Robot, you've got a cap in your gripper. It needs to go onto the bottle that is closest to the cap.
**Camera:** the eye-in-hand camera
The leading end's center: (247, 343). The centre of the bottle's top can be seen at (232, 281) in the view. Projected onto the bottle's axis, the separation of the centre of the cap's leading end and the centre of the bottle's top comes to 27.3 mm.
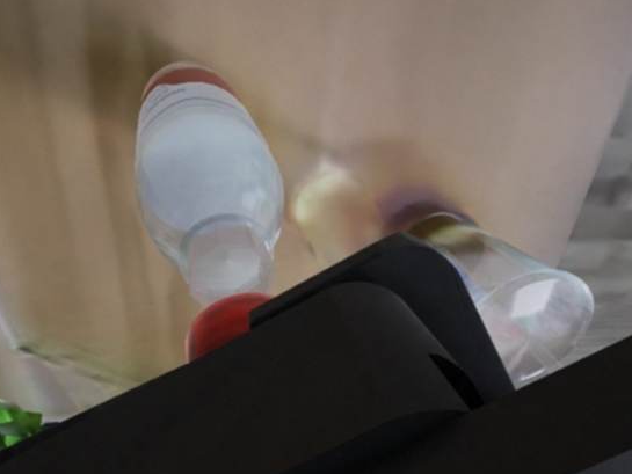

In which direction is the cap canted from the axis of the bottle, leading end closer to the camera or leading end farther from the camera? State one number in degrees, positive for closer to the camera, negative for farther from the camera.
0
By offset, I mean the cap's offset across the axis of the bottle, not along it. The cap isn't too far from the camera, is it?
Yes, it is.
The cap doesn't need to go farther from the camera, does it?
No, it doesn't.
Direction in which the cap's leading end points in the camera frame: [-0.16, -0.53, 0.84]
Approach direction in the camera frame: [-0.17, -0.52, 0.83]
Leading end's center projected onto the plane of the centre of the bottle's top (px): (233, 286)
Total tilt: 1°
